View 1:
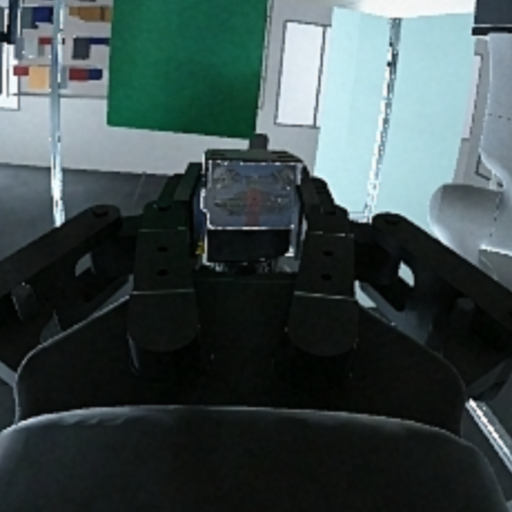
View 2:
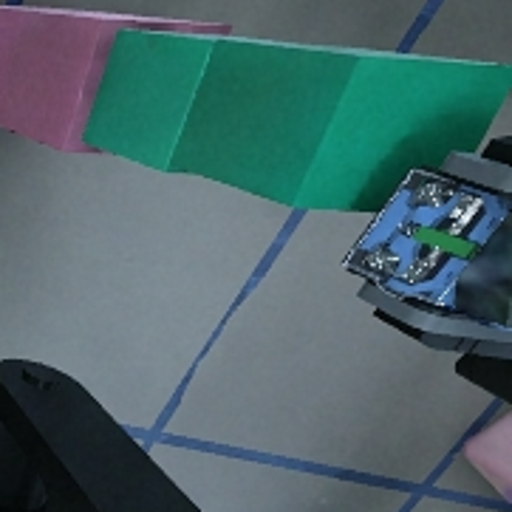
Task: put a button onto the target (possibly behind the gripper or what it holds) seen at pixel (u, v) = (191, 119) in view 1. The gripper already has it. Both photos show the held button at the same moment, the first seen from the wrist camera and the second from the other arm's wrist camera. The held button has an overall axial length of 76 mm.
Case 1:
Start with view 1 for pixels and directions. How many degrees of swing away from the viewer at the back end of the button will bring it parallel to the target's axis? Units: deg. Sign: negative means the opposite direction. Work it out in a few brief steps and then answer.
Leading end at (251, 154)
30 mm back along its center line: (247, 231)
If it were straight, that would be at (243, 228)
The difference has a component of 4.1 px toward the viewer
At about 1.13 px/mm, that's 4.1 / 1.13 = 3.6 mm
Its back end leans asin(3.6 / 30) = 7° that way, so its leading end points away from the viewer
Answer: +7
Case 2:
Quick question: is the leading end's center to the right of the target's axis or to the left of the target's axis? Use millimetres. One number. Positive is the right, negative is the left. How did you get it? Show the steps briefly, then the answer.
Leading end at (251, 154), target at (191, 119)
Gap along the axis ≈ 10.6 mm
Pushed straight on, it lands at (254, 125)
Its miss has a component of 63.1 px to the right
Scale that way ≈ 2.76 px/mm
Offset = 63.1 / 2.76 = 22.9 mm
Answer: +22.9
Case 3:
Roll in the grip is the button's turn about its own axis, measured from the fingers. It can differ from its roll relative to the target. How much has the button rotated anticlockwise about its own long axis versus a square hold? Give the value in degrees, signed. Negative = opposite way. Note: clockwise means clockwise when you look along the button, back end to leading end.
-7
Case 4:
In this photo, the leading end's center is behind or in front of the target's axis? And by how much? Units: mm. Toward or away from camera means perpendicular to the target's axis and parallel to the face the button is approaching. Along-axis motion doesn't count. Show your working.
View 1: leading end at (251, 154), target at (191, 119)
View 2: leading end at (405, 223), target at (404, 140)
Let g be the gap along the axis, d the offset away from view 1's camera, and s the offset to the right in view 1
s ≈ 22.8 mm
In view 1 it looks 11.0 mm out along the axis: 0.98 g - 0.18 d + 0.01 s = 11.0
In view 2 it looks 10.1 mm out along the axis: 0.78 g - 0.62 d + 0.04 s = 10.1
Solving: g = 10.8 mm, d = -1.3 mm
Answer: In front, 1.3 mm
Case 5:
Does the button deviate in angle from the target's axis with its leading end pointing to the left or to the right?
Left
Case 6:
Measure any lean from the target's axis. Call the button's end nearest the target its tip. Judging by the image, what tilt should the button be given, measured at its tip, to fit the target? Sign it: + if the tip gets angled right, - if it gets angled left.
3°
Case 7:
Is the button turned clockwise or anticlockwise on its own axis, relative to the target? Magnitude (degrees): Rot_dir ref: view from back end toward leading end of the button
Clockwise, 8°
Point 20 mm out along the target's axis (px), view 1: (188, 172)
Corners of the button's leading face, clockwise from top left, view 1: (203, 148), (289, 150), (306, 160), (203, 158)
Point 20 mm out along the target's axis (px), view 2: (485, 158)
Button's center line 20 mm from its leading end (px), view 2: (492, 253)
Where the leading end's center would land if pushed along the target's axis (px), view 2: (367, 211)
